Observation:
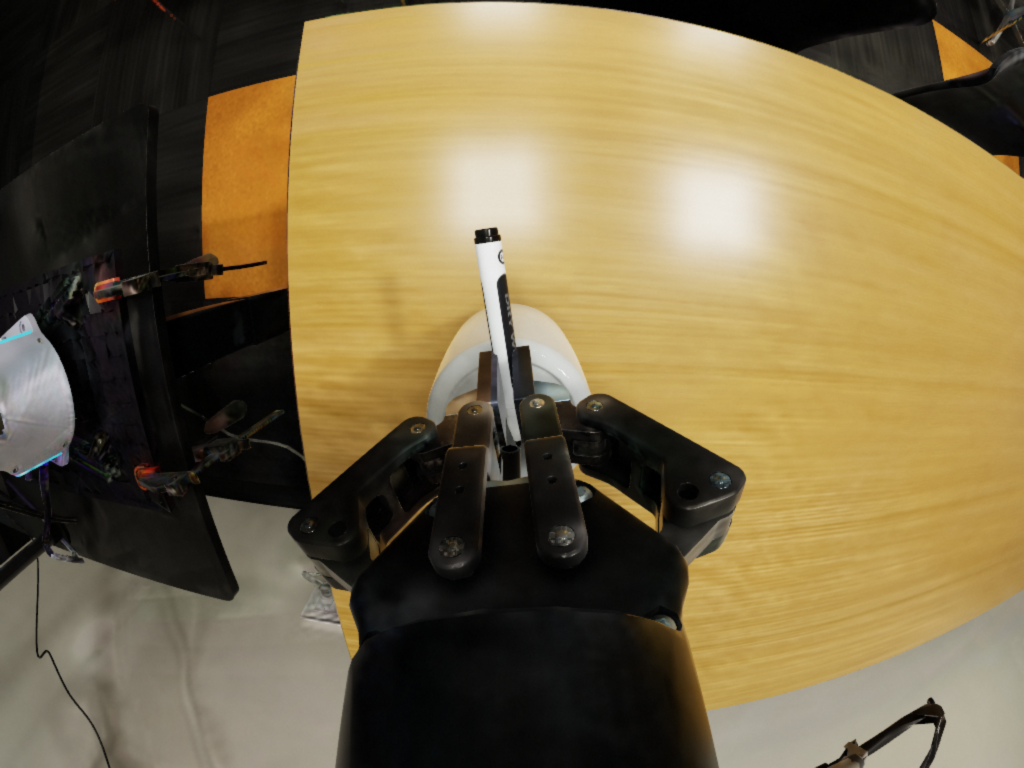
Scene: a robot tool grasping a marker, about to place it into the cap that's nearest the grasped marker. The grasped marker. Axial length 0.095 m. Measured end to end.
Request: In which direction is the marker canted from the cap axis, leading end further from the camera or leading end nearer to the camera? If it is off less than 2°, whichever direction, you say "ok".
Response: Further

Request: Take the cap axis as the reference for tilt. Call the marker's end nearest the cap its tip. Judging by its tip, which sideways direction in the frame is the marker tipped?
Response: Right

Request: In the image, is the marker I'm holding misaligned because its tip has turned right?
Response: Yes

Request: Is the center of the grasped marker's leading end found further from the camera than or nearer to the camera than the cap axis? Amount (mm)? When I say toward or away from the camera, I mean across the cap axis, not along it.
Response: 7.4 mm nearer

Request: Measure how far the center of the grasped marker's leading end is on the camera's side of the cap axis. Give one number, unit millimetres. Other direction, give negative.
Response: 7.4

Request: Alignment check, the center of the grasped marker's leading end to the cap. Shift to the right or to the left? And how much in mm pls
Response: 4.3 mm left

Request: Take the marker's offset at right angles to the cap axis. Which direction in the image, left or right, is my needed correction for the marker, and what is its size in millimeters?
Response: Left, 4.3 mm
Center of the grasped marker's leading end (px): (519, 447)
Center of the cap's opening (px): (509, 448)
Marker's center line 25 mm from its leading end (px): (511, 396)
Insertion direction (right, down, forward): [0.02, 0.96, 0.28]
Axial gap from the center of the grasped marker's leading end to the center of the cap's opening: 3.9 mm
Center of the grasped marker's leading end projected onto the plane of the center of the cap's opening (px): (519, 455)
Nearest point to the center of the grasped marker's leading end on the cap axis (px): (509, 440)
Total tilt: 8°
